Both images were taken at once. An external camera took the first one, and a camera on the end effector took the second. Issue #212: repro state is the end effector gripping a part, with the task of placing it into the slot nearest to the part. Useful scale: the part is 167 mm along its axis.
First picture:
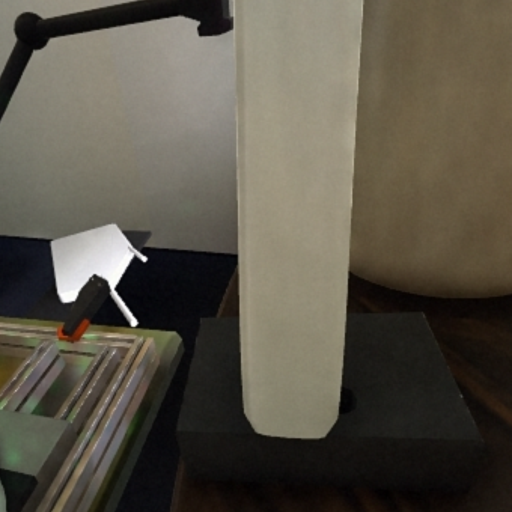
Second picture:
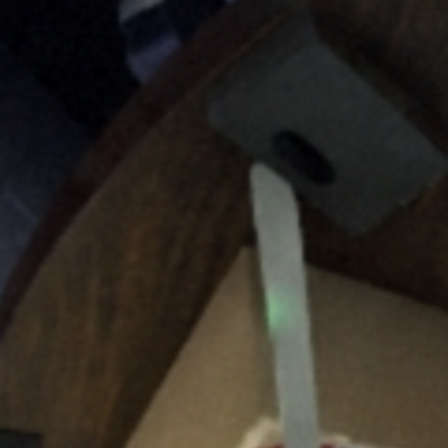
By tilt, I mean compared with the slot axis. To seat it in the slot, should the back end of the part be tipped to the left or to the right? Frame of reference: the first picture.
left
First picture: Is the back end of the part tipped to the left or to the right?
right
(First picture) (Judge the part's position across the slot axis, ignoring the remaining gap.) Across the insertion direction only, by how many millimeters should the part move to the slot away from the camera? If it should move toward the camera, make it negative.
+8.3 mm
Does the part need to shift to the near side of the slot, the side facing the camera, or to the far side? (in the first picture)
far
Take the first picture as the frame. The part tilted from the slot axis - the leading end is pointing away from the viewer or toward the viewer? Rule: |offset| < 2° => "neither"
away
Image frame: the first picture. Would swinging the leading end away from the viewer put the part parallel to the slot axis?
no
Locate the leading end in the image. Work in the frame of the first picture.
(289,430)
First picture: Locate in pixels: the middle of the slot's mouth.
(300,397)
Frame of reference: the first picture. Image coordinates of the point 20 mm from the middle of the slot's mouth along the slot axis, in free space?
(297,314)
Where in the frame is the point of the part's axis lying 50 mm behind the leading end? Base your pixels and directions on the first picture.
(293,140)
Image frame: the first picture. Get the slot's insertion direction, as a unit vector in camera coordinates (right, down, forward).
[0.15, 0.84, 0.52]
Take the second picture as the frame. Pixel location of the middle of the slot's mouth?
(303,158)
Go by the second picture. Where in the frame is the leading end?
(272,177)
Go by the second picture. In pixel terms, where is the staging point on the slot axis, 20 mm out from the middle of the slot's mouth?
(313,210)
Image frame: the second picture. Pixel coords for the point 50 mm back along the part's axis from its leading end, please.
(290,337)
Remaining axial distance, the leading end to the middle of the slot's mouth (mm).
1.4 mm
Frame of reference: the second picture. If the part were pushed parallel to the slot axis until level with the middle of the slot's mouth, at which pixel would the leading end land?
(271,173)
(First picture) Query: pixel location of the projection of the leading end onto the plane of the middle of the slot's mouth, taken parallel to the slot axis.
(290,436)
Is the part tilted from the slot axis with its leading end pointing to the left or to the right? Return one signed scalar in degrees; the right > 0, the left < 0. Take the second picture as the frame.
1
